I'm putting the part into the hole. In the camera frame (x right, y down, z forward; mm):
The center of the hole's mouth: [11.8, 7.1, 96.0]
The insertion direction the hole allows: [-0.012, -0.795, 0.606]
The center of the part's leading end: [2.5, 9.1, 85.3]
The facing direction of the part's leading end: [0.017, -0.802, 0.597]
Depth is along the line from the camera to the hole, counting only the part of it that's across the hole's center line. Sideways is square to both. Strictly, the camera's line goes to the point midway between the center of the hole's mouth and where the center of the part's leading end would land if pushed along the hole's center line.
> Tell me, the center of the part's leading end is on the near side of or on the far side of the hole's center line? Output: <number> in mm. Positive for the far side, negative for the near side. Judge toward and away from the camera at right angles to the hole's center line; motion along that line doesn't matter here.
-8.2
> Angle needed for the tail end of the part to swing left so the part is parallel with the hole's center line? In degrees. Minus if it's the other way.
-2
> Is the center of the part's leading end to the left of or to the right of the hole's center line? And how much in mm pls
Left, 8.6 mm
